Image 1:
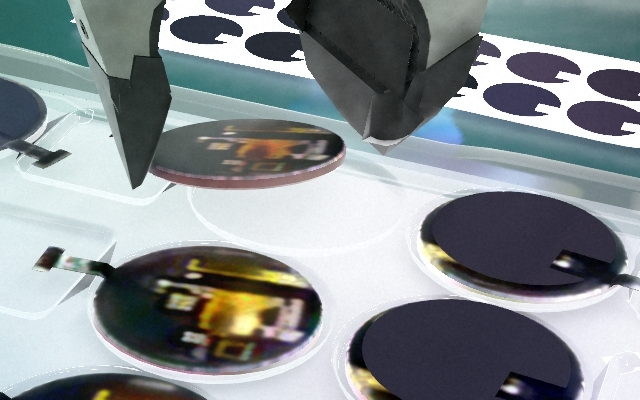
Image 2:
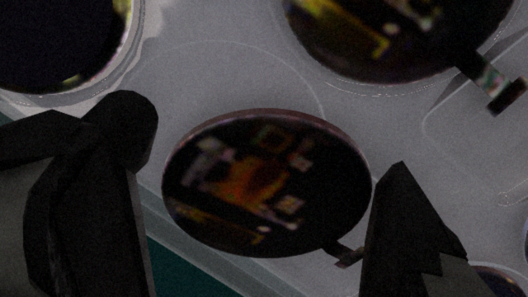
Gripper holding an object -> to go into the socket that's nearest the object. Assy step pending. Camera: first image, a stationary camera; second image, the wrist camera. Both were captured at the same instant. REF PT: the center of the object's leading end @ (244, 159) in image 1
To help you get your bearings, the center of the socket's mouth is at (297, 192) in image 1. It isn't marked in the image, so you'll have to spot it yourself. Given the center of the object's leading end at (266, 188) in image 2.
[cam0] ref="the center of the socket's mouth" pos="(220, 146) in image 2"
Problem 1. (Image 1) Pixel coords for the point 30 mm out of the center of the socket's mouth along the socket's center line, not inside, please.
(306, 71)
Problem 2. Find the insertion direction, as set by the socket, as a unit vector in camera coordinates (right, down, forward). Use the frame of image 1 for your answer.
[-0.07, 0.87, 0.48]
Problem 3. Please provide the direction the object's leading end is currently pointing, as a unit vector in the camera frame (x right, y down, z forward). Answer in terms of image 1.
[0.01, 0.95, 0.32]
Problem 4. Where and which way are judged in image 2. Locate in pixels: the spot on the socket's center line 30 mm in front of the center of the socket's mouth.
(203, 235)
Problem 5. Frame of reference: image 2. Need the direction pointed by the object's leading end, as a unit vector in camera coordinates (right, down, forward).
[0.01, -0.68, 0.74]
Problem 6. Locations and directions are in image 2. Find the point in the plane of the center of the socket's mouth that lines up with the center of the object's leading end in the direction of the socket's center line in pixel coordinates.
(266, 171)
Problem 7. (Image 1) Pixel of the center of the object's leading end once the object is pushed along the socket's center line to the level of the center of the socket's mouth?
(242, 184)
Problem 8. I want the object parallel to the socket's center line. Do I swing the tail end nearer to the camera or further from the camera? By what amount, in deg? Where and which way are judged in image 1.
10 deg nearer
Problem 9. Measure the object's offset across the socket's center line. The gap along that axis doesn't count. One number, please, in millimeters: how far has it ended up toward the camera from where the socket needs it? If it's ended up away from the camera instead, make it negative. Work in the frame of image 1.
-1.9 mm
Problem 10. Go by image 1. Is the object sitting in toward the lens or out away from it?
out
